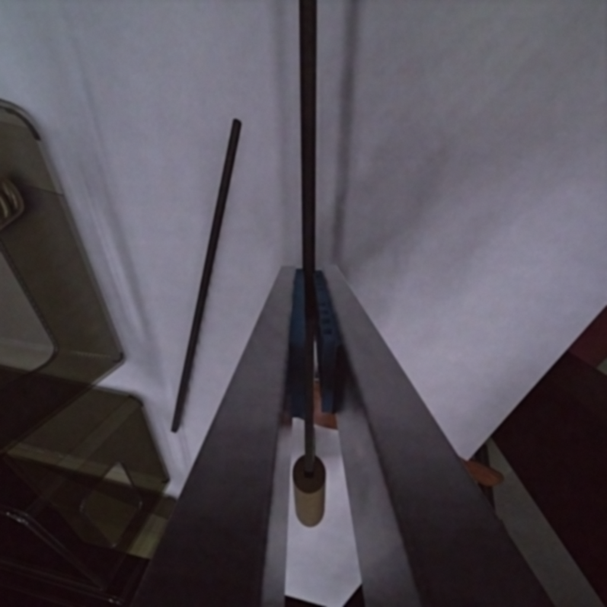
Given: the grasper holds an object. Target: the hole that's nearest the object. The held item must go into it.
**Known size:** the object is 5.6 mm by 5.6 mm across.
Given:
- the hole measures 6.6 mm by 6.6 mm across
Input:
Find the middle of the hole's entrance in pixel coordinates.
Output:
(309, 472)
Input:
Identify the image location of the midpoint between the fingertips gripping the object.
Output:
(308, 293)
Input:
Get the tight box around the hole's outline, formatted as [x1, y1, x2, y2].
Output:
[303, 465, 314, 478]
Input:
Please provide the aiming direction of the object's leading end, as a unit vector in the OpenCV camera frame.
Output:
[0.01, 0.90, 0.44]
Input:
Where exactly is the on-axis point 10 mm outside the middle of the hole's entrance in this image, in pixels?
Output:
(308, 463)
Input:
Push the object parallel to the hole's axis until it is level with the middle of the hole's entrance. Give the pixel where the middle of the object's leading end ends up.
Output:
(309, 468)
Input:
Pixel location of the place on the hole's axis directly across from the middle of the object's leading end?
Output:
(309, 470)
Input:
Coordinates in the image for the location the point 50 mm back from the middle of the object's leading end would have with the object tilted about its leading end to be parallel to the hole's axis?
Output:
(308, 417)
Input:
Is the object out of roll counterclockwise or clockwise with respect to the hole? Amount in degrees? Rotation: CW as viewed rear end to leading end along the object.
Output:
Can't tell exactly from this view: somewhere between 10° clockwise and 18° counterclockwise. A closer look or another angle would help.
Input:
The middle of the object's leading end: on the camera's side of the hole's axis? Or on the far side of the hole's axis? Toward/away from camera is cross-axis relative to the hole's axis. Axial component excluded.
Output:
Far side
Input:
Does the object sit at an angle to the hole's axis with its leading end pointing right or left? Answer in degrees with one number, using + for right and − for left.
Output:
-1
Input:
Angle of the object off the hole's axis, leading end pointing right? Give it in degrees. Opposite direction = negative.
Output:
-1
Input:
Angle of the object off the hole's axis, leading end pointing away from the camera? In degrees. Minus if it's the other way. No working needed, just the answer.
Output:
1
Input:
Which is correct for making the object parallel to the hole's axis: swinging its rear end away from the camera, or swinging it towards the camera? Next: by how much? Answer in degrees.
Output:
Away, 1°
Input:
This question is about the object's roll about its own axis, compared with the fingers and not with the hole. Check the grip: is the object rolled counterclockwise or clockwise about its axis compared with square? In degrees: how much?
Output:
Unclear from this view: probably between 31° clockwise and 3° clockwise. I'd look again from closer, or from another side.
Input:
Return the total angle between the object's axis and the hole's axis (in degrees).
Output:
1°
